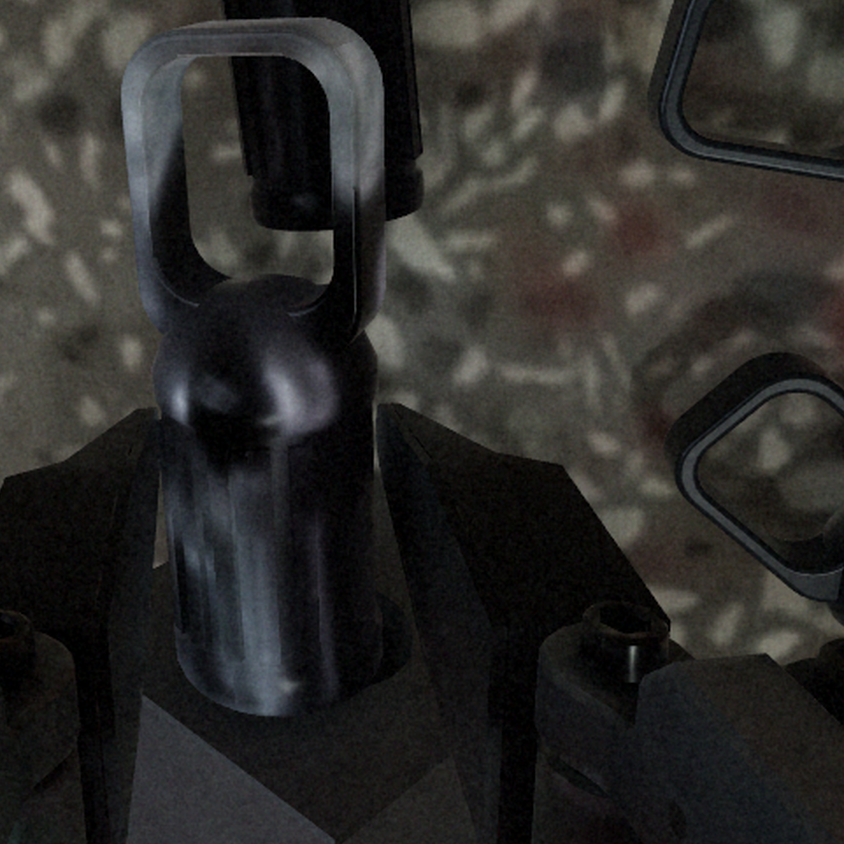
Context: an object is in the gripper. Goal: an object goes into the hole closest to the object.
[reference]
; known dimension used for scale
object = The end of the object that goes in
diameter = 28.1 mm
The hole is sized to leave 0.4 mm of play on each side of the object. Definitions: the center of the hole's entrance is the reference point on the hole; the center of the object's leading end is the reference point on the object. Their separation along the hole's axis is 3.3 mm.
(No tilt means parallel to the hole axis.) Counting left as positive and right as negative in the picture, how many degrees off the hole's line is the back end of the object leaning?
5°
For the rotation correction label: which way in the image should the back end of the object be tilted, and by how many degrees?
Right, 5°
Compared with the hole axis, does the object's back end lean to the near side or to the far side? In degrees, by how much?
1 degree to the near side
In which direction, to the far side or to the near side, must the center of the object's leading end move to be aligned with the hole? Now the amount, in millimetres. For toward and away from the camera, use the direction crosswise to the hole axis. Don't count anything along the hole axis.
10.5 mm to the far side
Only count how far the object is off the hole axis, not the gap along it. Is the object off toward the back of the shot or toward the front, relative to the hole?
Toward the front
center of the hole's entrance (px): (313, 626)
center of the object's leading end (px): (278, 649)
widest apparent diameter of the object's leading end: 206 px
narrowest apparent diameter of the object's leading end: 128 px
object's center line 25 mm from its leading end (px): (271, 484)
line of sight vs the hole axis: 55 degrees
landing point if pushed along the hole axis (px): (277, 669)
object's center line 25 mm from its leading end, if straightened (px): (289, 483)
